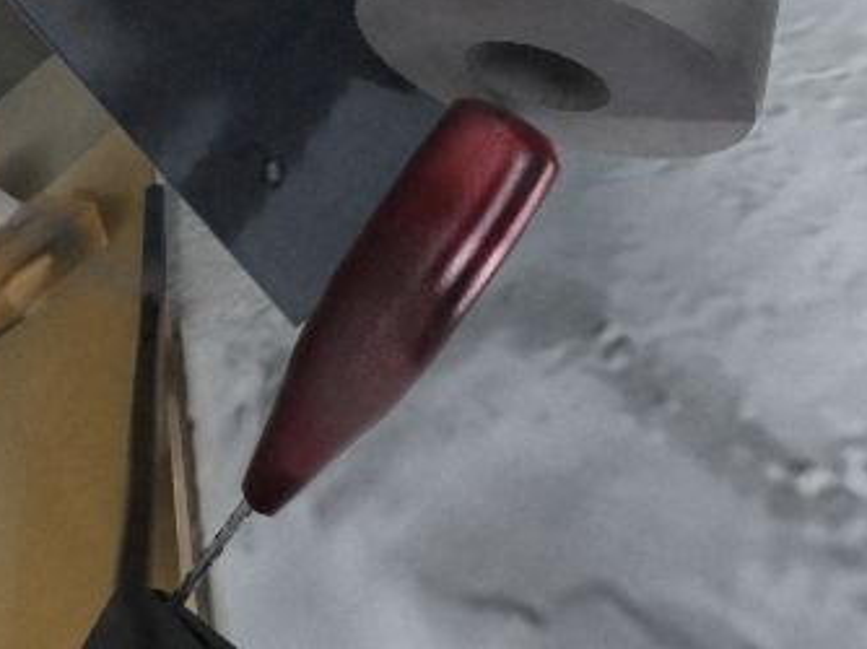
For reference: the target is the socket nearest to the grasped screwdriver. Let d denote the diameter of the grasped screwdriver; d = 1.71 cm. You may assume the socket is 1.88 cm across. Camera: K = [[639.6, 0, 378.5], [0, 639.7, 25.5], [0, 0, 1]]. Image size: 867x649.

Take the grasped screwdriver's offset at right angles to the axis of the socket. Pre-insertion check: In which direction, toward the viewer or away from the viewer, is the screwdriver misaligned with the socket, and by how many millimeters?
Away from the viewer, 2.9 mm
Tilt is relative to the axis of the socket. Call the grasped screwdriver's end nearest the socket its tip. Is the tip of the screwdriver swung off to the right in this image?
Yes.
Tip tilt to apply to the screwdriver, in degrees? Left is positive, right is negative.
+17°
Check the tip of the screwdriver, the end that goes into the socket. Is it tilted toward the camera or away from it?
Toward the camera
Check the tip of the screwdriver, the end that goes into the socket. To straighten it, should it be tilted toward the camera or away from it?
Away from it
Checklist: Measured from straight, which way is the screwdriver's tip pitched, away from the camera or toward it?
The tip is pitched 16° toward the camera.
